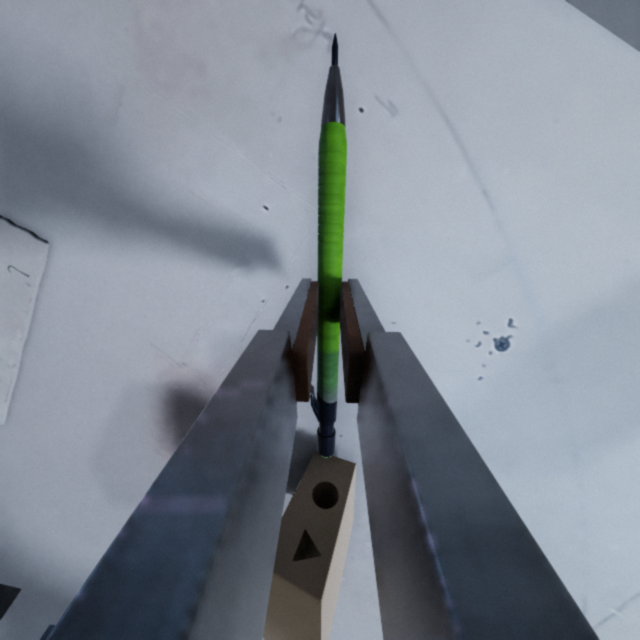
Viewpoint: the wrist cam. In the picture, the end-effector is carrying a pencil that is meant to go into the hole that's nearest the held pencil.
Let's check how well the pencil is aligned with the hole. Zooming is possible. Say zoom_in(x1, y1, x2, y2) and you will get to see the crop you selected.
zoom_in(260, 370, 430, 540)
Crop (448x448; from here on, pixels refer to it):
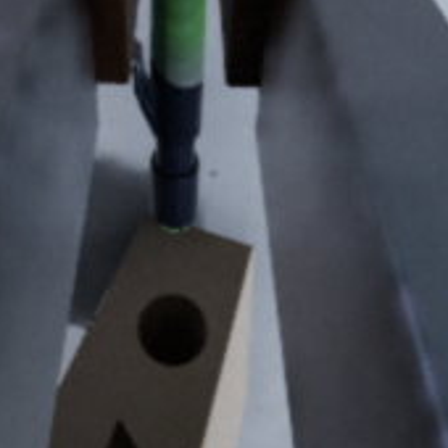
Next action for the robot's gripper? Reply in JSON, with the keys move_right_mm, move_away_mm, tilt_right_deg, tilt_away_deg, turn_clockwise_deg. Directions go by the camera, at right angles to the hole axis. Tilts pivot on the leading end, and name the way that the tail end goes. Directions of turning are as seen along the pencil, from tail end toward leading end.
{"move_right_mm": 0.1, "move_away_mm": -5.7, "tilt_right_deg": 0, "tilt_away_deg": 6, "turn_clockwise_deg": 0}
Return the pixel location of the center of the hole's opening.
(172,328)
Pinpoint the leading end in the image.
(173,211)
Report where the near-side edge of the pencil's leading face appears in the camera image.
(173,233)
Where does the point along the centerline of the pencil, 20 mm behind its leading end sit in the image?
(175,127)
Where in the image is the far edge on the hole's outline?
(173,294)
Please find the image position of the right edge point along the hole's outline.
(207,329)
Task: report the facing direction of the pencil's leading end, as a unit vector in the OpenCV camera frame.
[-0.01, 0.96, 0.29]
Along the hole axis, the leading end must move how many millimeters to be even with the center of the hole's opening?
20.9 mm
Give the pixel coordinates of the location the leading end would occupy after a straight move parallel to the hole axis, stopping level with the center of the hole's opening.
(172,299)
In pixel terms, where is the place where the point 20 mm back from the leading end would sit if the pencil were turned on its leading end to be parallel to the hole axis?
(175,119)
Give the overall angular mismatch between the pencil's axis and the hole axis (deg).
6
